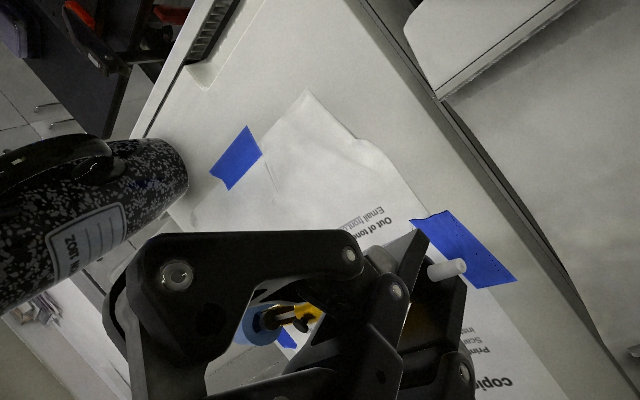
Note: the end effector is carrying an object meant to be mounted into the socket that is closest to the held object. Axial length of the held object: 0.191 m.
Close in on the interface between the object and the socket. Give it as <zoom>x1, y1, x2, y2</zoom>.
<zoom>210, 260, 310, 360</zoom>
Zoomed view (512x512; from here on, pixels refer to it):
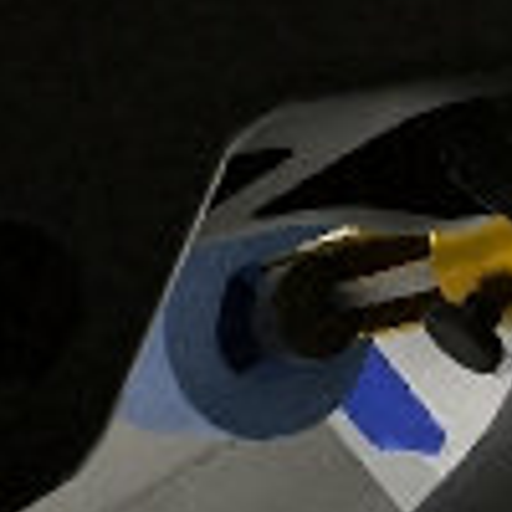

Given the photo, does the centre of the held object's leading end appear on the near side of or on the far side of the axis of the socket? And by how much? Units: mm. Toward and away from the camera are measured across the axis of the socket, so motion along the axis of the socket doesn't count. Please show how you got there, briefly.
Leading end at (299, 306), socket at (272, 319)
Gap along the axis ≈ 7.2 mm
Pushed straight in, it lands at (283, 308)
Its miss has a component of 12.1 px to the far side
Scale that way ≈ 5.95 px/mm
Offset = 12.1 / 5.95 = 2.0 mm
So: Far side, 2.0 mm

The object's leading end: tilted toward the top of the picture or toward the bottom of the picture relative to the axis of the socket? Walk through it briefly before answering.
Leading end at (299, 306)
50 mm back along its center line: (433, 268)
If it were straight, that would be at (428, 289)
The difference has a component of 20.6 px toward the top of the picture
At about 7.83 px/mm, that's 20.6 / 7.83 = 2.6 mm
Its back end leans asin(2.6 / 50) = 3° that way, so its leading end points toward the bottom of the picture
So: Down

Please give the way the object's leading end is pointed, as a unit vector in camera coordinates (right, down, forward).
[-0.49, 0.39, 0.78]

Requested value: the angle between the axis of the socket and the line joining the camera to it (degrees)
19 deg
